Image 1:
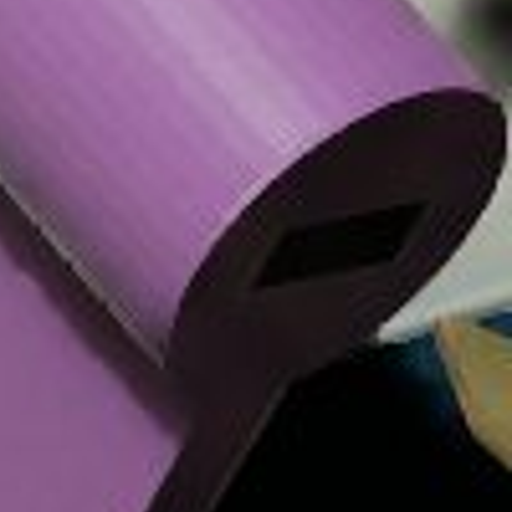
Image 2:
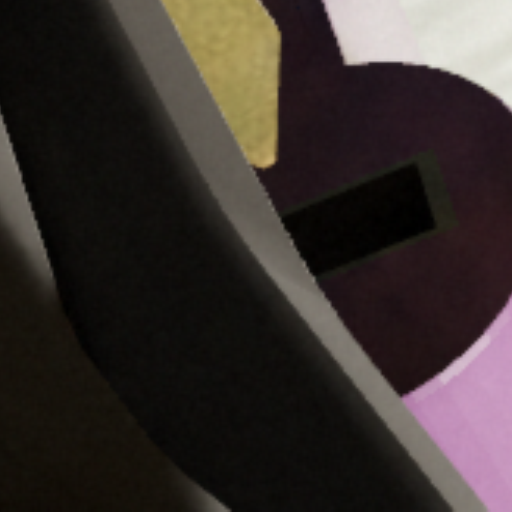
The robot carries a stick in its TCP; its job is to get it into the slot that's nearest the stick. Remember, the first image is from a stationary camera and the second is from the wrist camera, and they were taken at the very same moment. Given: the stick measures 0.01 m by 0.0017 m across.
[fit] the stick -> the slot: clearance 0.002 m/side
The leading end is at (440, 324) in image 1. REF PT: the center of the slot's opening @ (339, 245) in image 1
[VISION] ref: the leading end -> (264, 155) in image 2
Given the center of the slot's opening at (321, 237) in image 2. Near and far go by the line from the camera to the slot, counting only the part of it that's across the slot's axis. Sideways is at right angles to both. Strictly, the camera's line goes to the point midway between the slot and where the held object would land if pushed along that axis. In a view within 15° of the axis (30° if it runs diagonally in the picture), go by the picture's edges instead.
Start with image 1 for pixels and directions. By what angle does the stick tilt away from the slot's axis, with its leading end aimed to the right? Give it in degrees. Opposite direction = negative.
-6

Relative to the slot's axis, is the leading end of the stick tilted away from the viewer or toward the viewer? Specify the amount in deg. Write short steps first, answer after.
If it were straight, the stick would be seen about 65° from end-on
It's seen about 62° from end-on
Its rear end leans 65 - 62 = 3° toward the viewer, so its leading end points away from the viewer
Final answer: Away, 3°

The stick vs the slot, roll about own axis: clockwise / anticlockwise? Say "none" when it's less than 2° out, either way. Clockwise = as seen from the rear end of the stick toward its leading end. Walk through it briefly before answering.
Across its leading end, its midline runs from (437, 334) to (442, 315)
Matched to the slot, that would run from (435, 334) to (444, 314)
So it's rolled about 11° anticlockwise
Final answer: Anticlockwise

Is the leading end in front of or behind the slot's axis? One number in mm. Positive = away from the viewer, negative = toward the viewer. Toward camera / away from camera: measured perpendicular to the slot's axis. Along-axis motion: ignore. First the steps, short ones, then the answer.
Image 1: leading end at (440, 324), slot at (339, 245)
Image 2: leading end at (264, 155), slot at (321, 237)
Let g be the gap along the axis, d the offset away from image 1's camera, and s the offset to the right in image 1
s ≈ 1.5 mm
In image 1 it looks 8.4 mm out along the axis: 0.9 g + 0.43 d = 8.4
In image 2 it looks -0.2 mm across the axis (right is positive): -0.64 d - 0.77 s = -0.2
Solving: g = 10.0 mm, d = -1.5 mm
Final answer: -1.5

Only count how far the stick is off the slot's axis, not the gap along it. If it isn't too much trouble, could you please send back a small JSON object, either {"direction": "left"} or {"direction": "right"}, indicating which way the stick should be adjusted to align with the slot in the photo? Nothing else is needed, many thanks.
{"direction": "left"}

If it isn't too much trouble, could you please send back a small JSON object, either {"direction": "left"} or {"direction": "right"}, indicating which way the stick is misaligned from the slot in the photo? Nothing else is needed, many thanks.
{"direction": "right"}
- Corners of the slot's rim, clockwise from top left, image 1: (284, 229), (429, 199), (392, 260), (248, 291)
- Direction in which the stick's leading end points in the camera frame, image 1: [-0.59, -0.59, 0.54]
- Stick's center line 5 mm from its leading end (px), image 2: (229, 108)
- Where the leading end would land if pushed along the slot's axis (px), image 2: (331, 259)
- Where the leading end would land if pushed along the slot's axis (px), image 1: (349, 223)

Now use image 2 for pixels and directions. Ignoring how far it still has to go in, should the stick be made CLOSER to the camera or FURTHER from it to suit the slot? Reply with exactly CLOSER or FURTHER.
FURTHER

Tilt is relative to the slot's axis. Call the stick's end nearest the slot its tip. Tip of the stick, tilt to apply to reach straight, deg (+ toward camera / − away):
7°

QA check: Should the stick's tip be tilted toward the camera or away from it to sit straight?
The tip should be tilted 7° toward the camera.
